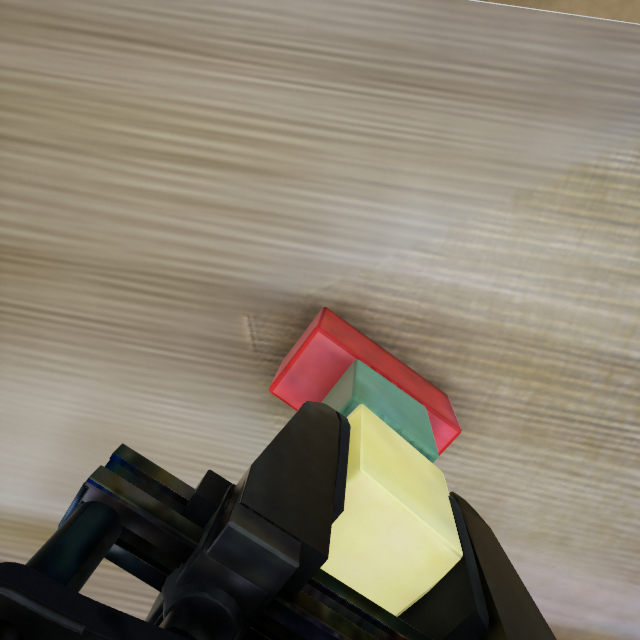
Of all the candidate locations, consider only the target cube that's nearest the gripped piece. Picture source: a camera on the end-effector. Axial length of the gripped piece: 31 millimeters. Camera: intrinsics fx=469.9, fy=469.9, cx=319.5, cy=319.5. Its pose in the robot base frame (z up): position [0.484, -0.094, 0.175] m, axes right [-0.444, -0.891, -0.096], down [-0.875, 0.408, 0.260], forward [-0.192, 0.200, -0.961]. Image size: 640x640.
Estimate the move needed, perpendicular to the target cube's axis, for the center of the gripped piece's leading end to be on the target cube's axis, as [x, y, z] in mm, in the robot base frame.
[-0.7, 0.3, 0.0]
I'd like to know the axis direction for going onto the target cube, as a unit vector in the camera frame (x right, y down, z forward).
[0.10, -0.26, 0.96]
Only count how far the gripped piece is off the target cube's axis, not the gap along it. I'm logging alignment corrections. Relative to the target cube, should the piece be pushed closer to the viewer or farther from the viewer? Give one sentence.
It should be pushed farther from the viewer.
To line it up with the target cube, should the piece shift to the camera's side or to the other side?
the other side
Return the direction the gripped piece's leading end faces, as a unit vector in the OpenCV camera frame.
[0.09, -0.25, 0.96]
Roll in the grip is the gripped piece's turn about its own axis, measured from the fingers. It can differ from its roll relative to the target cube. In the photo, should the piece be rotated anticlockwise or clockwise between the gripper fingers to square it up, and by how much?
It should be rotated 7° anticlockwise between the fingers.
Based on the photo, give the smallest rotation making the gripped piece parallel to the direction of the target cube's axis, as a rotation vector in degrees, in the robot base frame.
[0, 0, 0]
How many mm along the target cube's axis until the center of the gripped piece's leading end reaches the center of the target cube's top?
5.2 mm
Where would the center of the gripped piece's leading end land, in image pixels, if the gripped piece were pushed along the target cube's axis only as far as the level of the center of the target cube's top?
[365, 462]
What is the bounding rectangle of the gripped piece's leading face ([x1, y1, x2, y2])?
[288, 401, 444, 539]
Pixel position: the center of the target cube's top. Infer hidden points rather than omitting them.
[365, 464]
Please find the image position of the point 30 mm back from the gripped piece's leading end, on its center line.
[364, 557]
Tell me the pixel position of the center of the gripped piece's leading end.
[365, 472]
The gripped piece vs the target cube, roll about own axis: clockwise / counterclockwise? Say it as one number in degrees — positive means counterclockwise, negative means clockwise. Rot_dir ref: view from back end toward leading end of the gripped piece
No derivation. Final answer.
-6
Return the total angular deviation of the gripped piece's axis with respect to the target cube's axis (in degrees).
1°
